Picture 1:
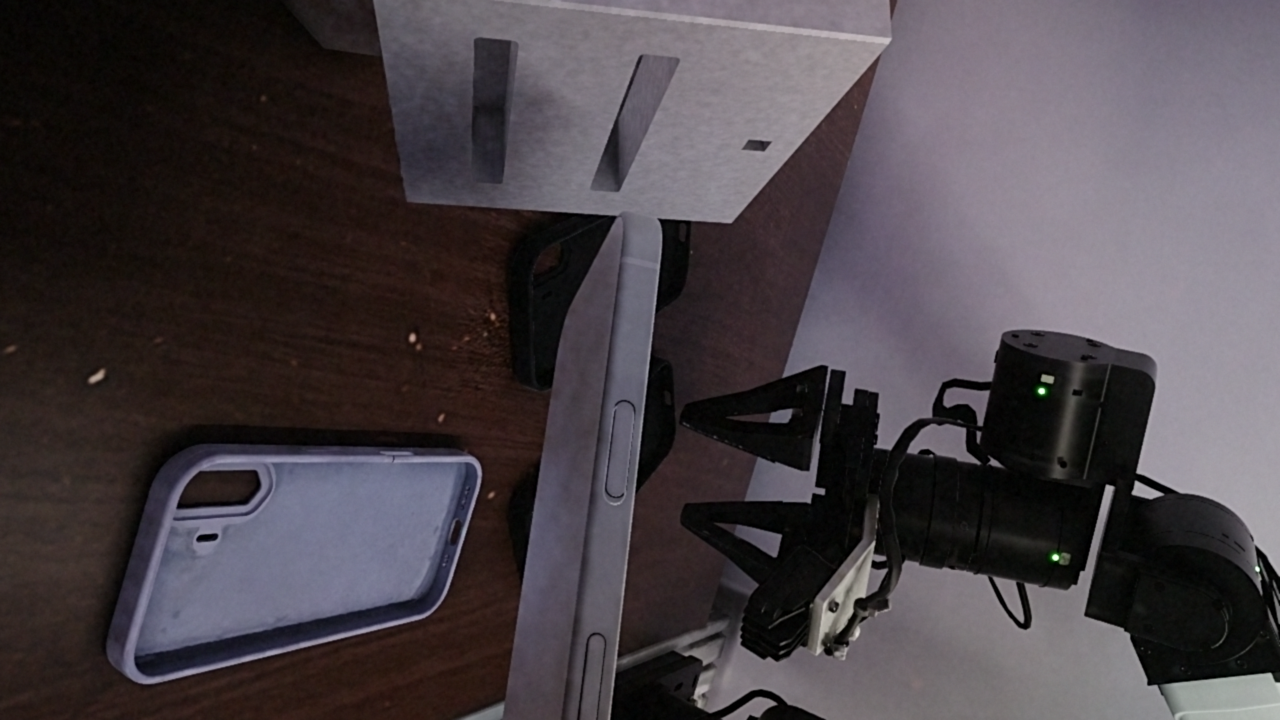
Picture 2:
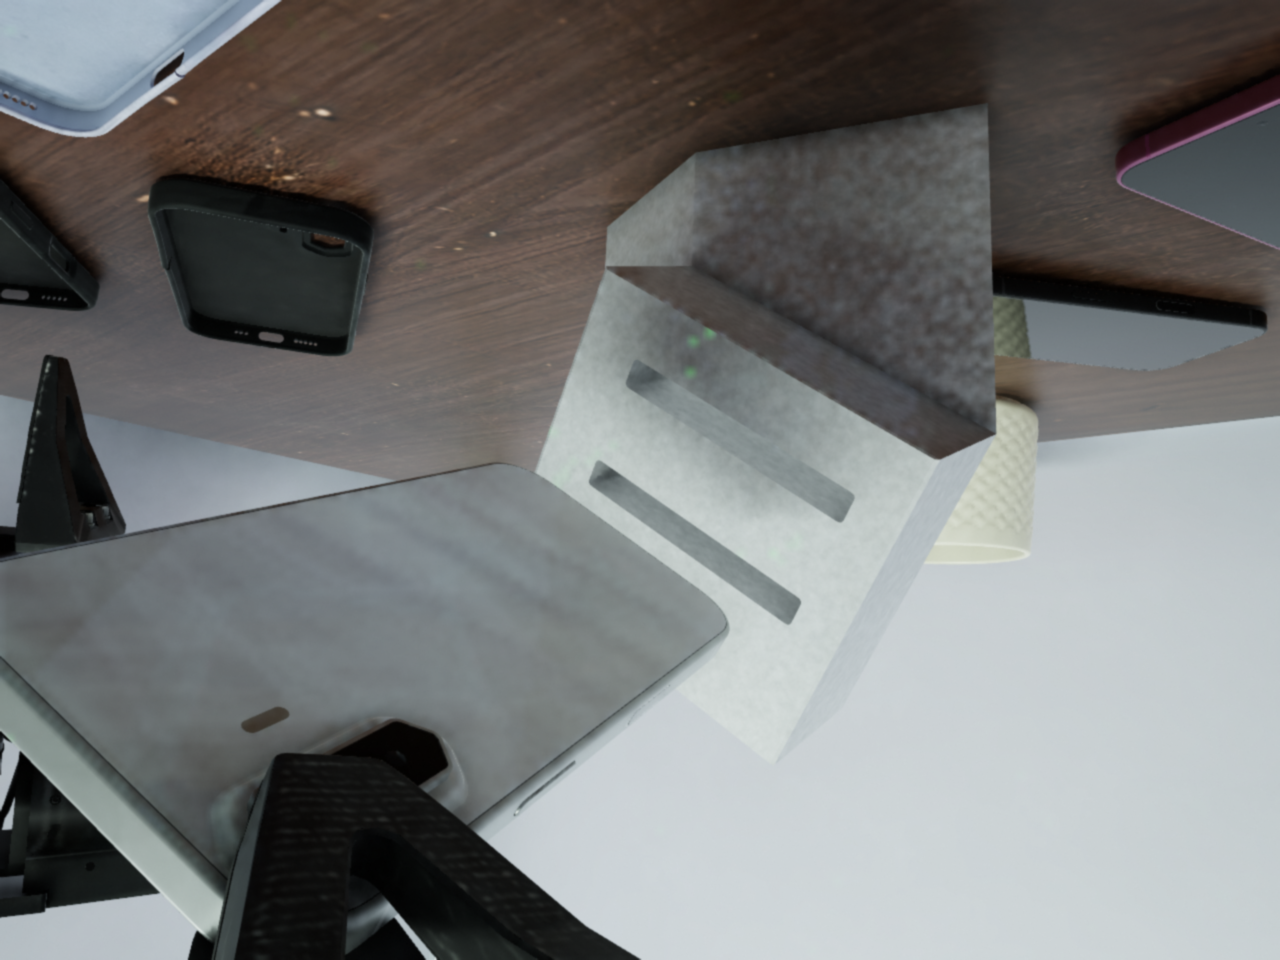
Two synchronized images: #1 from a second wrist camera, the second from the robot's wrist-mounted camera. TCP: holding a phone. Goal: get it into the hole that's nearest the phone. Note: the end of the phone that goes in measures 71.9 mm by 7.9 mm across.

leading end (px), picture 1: (606, 266)
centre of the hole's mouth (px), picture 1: (627, 134)
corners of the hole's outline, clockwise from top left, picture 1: (639, 53), (681, 57), (619, 192), (588, 190)
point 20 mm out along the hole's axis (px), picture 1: (627, 214)
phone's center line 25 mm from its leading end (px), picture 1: (593, 366)
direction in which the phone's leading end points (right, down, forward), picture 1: [0.11, -0.93, 0.35]
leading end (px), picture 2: (618, 547)
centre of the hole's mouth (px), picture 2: (688, 538)
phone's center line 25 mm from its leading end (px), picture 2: (571, 567)
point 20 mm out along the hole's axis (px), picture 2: (646, 555)
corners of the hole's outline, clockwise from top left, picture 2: (597, 458), (802, 600), (789, 626), (587, 483)
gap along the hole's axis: 32.4 mm
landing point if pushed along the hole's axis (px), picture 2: (689, 520)
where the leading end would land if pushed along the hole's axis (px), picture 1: (607, 136)
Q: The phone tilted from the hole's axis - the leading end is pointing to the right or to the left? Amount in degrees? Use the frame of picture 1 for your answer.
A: 7 degrees right
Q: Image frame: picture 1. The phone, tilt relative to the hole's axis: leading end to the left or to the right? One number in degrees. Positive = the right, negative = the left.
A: 7
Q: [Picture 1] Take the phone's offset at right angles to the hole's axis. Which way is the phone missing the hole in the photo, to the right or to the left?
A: It's missing it to the left.
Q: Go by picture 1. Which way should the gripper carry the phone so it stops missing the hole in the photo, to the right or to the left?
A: It should carry it to the right.
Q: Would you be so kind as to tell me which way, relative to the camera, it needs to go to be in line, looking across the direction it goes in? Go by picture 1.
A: Toward the camera
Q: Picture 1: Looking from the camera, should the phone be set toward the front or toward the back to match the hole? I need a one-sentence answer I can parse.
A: It should be set toward the front.
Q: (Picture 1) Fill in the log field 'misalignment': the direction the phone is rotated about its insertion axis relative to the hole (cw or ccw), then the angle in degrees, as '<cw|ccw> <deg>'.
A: cw 4
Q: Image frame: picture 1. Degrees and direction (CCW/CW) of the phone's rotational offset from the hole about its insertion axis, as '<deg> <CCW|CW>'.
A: 4 CW
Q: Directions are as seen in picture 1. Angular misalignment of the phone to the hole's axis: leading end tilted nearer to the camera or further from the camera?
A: further
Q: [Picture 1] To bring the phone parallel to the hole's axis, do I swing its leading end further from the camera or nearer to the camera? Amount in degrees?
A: 10 degrees nearer
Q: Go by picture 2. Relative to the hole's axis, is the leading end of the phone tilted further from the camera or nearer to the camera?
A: further
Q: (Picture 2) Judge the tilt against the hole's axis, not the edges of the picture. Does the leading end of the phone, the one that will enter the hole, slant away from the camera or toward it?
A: away
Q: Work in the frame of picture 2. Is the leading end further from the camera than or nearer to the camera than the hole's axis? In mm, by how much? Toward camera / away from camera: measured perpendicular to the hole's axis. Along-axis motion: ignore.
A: 2.4 mm nearer
